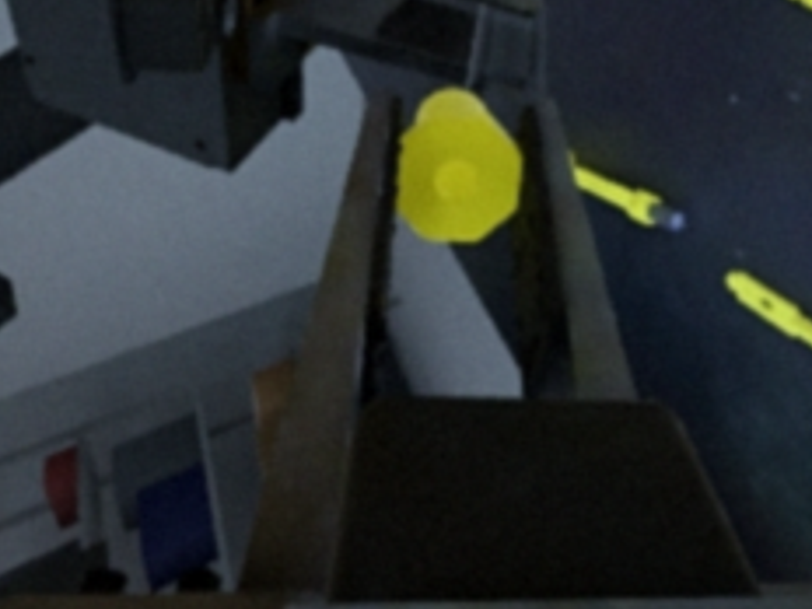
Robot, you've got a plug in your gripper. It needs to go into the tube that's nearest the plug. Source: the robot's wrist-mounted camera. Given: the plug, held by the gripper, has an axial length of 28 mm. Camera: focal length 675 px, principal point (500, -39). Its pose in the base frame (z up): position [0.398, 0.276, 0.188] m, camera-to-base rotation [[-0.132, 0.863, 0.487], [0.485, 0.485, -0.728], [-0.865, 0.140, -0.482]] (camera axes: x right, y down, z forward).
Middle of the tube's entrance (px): (504, 108)
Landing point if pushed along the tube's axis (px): (455, 105)
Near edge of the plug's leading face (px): (454, 88)
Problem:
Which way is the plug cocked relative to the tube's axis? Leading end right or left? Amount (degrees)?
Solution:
7° left
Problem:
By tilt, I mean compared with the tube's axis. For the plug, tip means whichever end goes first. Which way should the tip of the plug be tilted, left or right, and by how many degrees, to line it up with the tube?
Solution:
Right, 7 degrees
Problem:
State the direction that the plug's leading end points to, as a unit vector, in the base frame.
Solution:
[0.38, -0.83, -0.41]
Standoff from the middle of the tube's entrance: 6.0 mm
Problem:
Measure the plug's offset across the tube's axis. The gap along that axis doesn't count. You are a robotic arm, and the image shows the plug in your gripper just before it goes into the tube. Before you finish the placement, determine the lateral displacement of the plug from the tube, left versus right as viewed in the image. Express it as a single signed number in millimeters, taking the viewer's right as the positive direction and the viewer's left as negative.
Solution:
-11.2 mm
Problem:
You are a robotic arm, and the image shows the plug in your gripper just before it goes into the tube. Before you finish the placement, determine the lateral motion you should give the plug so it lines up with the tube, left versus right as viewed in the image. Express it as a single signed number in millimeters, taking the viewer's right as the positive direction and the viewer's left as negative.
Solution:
+11.2 mm
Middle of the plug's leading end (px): (451, 123)
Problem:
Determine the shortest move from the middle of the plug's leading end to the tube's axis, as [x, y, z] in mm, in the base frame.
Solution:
[-1.2, 6.1, -9.4]
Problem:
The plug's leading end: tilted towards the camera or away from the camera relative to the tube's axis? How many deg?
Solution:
22° away
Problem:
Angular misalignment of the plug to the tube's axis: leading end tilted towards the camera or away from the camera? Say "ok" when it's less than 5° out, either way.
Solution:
Away
